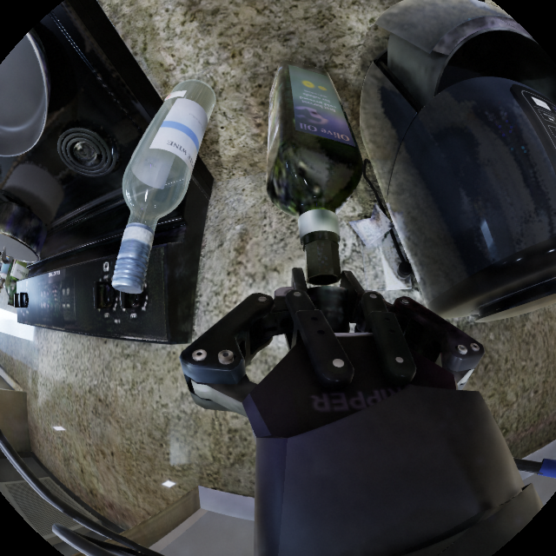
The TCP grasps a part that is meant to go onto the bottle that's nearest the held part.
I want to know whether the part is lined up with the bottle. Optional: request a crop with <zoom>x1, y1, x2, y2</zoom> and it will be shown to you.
<zoom>270, 240, 370, 340</zoom>
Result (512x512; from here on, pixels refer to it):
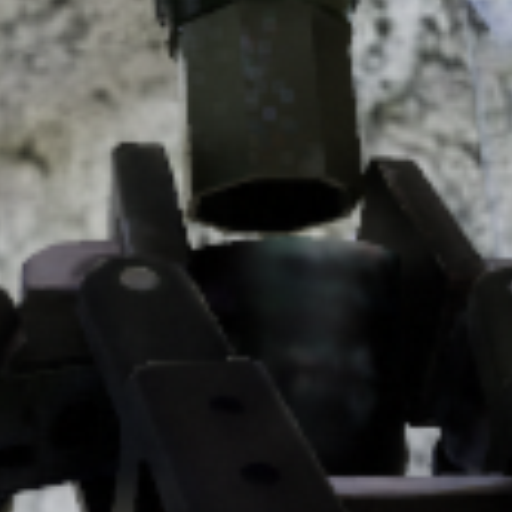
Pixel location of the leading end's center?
(282, 268)
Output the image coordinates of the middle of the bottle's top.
(273, 206)
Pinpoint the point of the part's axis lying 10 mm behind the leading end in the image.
(284, 344)
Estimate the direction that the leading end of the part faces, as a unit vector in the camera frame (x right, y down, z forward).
[0.02, -0.95, 0.30]
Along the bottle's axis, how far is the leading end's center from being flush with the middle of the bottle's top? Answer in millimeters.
11.1 mm
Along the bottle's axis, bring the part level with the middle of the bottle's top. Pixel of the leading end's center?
(277, 187)
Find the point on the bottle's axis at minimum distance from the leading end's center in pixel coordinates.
(278, 284)
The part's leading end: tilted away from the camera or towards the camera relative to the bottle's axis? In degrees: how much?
2.6° towards
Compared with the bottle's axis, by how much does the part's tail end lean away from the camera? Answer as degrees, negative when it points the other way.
2.6
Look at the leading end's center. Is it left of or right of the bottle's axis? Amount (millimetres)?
0.6 mm right
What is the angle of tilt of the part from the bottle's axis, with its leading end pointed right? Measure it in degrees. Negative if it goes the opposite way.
2.0
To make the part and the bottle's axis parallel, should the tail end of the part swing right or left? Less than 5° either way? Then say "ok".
ok
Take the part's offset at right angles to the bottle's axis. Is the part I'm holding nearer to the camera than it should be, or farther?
It's nearer than it should be.
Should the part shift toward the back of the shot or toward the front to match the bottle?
Toward the back
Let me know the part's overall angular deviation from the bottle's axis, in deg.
3.2
